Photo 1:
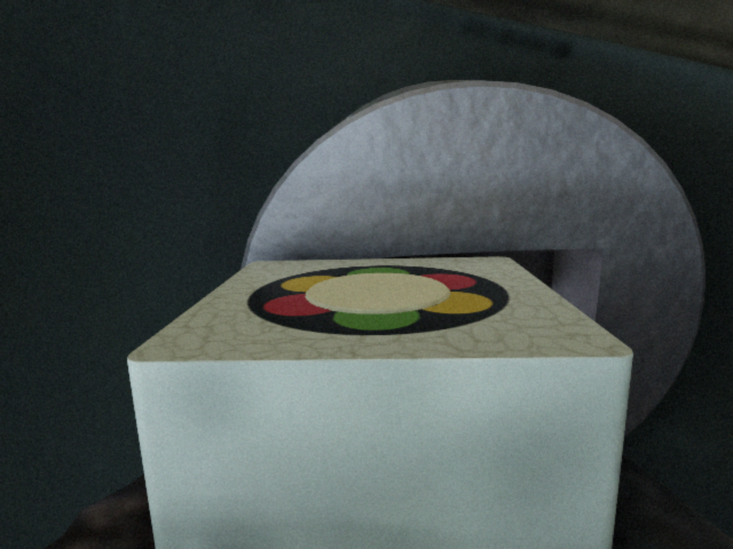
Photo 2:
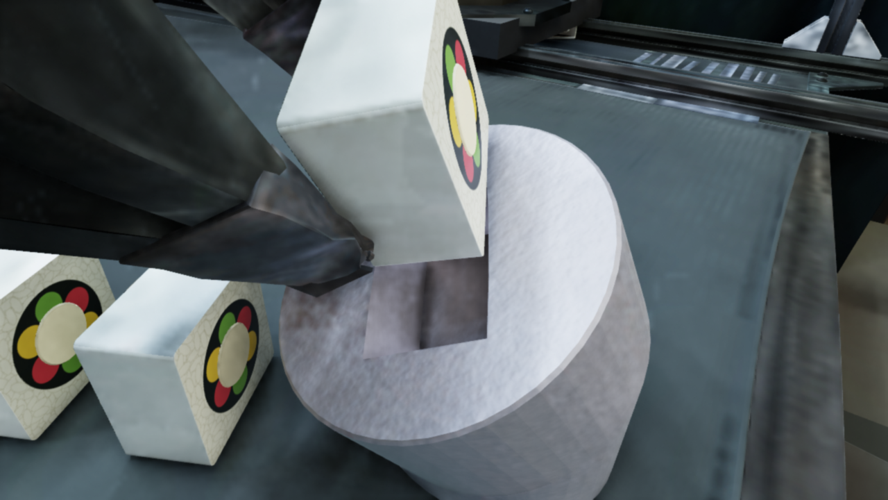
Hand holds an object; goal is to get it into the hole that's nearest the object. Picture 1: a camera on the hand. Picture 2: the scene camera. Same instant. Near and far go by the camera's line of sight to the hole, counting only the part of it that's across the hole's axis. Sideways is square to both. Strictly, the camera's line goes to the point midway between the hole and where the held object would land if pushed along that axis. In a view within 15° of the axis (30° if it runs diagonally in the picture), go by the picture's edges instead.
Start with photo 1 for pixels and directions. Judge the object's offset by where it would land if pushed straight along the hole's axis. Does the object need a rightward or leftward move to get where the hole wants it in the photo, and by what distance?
Rightward, 13.0 mm
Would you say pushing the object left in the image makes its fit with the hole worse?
Yes
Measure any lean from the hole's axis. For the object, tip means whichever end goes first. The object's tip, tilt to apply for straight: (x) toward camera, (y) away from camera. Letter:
x
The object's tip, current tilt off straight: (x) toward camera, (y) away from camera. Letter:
y
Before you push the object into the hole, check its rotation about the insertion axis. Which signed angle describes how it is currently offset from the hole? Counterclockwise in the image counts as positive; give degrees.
-2°
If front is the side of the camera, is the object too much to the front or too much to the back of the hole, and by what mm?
Too much to the front, 4.0 mm.
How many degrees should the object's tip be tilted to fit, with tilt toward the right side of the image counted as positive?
3°
